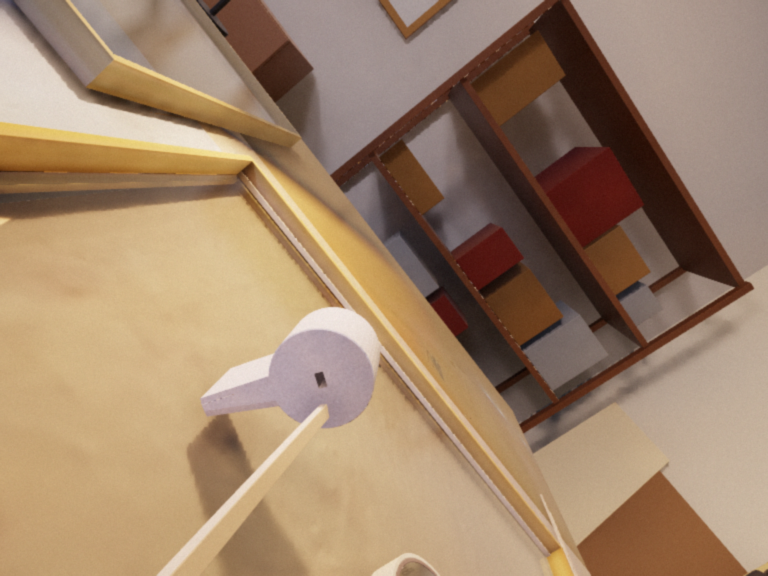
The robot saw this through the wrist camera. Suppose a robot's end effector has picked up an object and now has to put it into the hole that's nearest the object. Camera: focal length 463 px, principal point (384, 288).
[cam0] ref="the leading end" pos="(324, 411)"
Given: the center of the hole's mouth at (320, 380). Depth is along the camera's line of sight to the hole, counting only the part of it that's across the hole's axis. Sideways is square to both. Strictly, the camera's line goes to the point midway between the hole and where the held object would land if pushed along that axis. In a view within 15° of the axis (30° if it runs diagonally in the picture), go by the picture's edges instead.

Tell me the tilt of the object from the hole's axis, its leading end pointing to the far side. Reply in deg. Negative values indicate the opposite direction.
7

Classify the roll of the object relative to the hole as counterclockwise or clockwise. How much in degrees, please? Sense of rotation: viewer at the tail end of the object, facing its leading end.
3° clockwise

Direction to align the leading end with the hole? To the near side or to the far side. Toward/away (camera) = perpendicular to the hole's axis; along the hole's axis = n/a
near side

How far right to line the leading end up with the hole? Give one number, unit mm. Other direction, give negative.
-6.7

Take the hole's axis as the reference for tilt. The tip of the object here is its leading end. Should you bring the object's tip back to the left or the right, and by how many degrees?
The left, 8°

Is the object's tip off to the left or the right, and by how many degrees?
The right, 8°

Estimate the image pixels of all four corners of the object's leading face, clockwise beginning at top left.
(319, 404), (326, 403), (329, 417), (322, 418)

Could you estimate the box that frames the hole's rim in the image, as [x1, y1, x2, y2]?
[314, 371, 327, 388]

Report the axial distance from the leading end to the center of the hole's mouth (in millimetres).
14.8

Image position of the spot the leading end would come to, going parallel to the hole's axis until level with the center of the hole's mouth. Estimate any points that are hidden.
(330, 395)
